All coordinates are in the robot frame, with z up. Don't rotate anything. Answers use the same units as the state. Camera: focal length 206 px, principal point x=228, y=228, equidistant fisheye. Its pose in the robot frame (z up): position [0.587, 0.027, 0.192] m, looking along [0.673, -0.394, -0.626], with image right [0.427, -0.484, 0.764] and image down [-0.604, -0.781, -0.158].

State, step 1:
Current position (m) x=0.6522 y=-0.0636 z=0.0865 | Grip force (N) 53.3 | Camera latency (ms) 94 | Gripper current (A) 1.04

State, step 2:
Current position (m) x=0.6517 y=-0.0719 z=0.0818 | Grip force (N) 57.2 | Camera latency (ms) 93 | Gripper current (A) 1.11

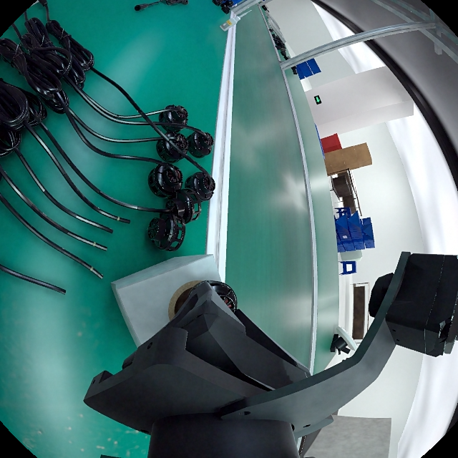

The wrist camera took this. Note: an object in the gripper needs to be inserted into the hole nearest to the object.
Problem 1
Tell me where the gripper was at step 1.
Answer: x=0.6522 y=-0.0636 z=0.0865

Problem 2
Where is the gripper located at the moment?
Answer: x=0.6517 y=-0.0719 z=0.0818

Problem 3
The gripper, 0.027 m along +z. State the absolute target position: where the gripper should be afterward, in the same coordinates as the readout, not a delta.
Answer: x=0.6517 y=-0.0719 z=0.1088

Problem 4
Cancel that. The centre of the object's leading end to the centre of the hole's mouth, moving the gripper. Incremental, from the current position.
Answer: x=-0.0087 y=0.0004 z=-0.0059
